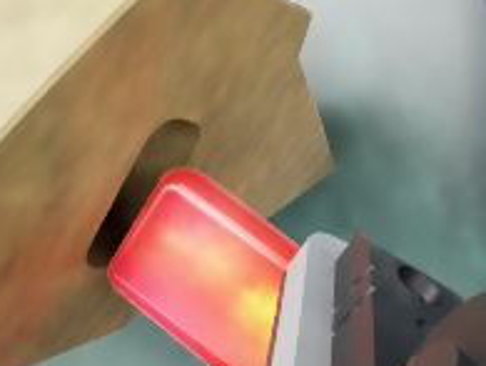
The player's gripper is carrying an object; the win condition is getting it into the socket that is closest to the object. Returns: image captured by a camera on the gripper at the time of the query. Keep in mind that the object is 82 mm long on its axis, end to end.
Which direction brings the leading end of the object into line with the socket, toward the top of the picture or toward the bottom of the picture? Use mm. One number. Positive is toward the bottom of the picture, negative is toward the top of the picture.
-2.8
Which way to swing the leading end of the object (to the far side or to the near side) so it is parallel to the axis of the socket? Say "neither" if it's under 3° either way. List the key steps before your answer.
If it were straight, the object would be seen about 66° from end-on
It's seen about 74° from end-on
Its back end leans 74 - 66 = 8° to the far side, so its leading end points to the near side
So: far side
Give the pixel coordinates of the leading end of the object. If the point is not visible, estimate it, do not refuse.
[139, 219]
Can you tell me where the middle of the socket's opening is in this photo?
[142, 198]
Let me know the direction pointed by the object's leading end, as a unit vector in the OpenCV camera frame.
[-0.77, -0.60, 0.23]
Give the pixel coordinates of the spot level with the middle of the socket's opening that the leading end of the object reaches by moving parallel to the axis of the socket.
[130, 210]
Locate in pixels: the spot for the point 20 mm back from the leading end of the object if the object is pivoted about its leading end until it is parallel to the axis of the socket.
[234, 302]
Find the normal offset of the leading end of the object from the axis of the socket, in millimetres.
2.8 mm
